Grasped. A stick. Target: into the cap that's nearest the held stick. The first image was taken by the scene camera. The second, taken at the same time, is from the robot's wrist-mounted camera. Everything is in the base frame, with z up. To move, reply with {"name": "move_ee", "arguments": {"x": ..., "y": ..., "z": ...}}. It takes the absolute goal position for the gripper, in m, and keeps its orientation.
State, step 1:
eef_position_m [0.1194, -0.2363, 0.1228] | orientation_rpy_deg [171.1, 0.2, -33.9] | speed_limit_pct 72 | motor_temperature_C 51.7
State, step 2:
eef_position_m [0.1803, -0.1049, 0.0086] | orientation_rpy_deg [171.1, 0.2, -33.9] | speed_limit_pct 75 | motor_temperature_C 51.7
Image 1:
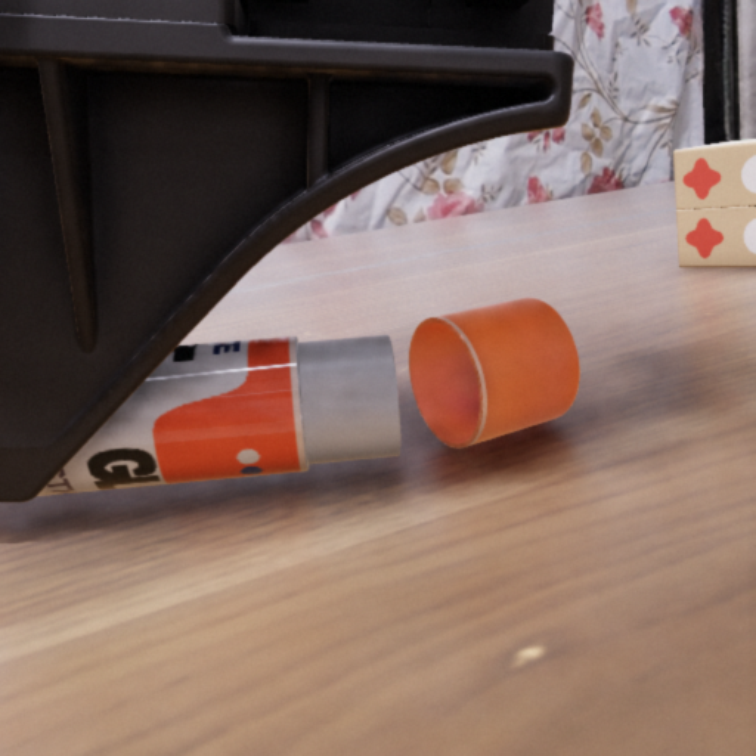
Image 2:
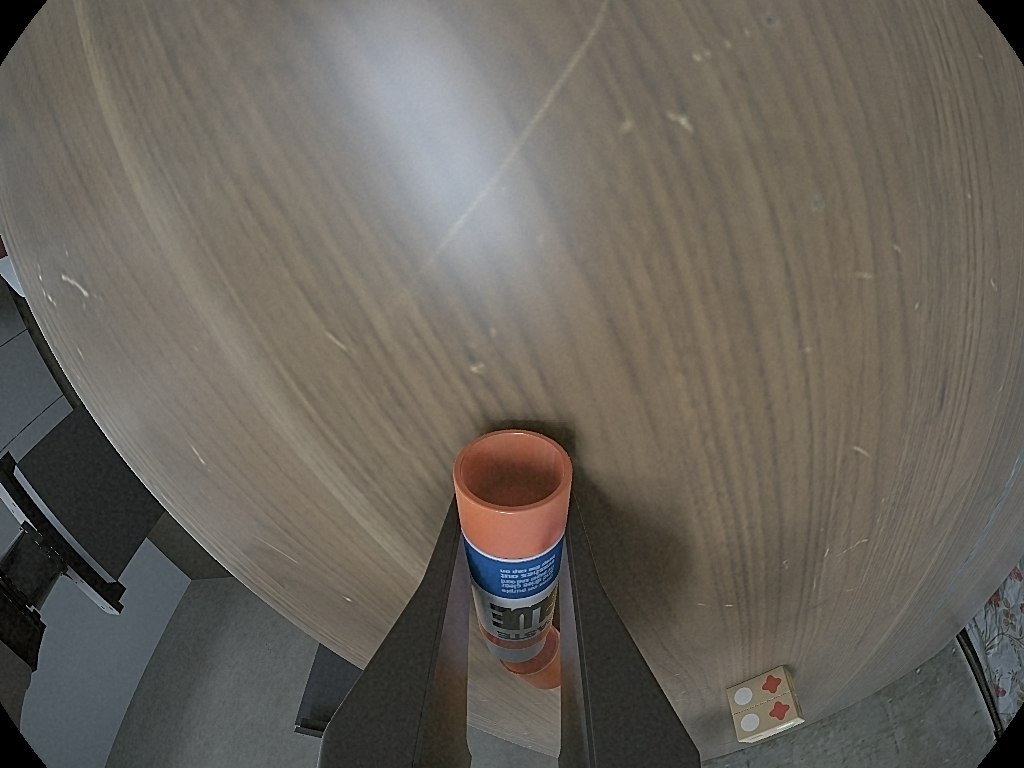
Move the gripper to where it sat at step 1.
{"name": "move_ee", "arguments": {"x": 0.1194, "y": -0.2363, "z": 0.1228}}
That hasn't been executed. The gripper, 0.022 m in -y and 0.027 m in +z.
{"name": "move_ee", "arguments": {"x": 0.1803, "y": -0.1269, "z": 0.0356}}
